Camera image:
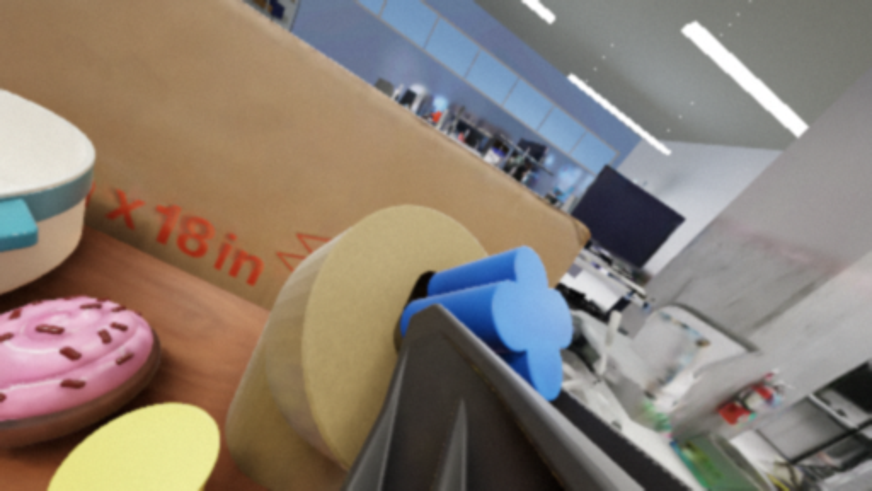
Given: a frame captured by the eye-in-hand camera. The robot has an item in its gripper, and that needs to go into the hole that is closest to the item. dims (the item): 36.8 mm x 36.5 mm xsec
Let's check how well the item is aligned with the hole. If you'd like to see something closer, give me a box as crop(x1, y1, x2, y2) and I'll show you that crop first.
crop(340, 240, 570, 470)
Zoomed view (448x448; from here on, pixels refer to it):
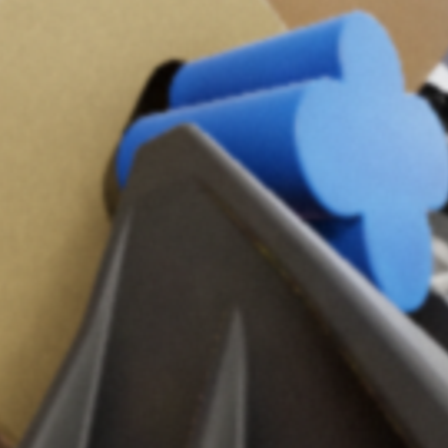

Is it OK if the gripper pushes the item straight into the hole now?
Not yet. Roll the item 15° anticlockwise, as seen from its tail end. Then slide it straight in.

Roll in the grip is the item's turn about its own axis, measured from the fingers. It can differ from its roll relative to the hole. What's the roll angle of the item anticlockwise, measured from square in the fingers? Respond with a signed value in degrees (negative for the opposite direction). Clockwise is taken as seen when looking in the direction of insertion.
-24

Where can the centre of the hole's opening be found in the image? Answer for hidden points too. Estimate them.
[194, 168]

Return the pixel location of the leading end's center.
[205, 166]

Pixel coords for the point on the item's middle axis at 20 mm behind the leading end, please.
[283, 158]

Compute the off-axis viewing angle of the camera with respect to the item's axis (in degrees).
43

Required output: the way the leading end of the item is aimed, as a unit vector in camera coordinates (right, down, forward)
[-0.66, 0.28, 0.70]

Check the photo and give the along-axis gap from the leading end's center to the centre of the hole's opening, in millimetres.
3.2

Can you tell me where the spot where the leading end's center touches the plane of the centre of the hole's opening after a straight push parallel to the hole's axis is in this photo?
[195, 167]
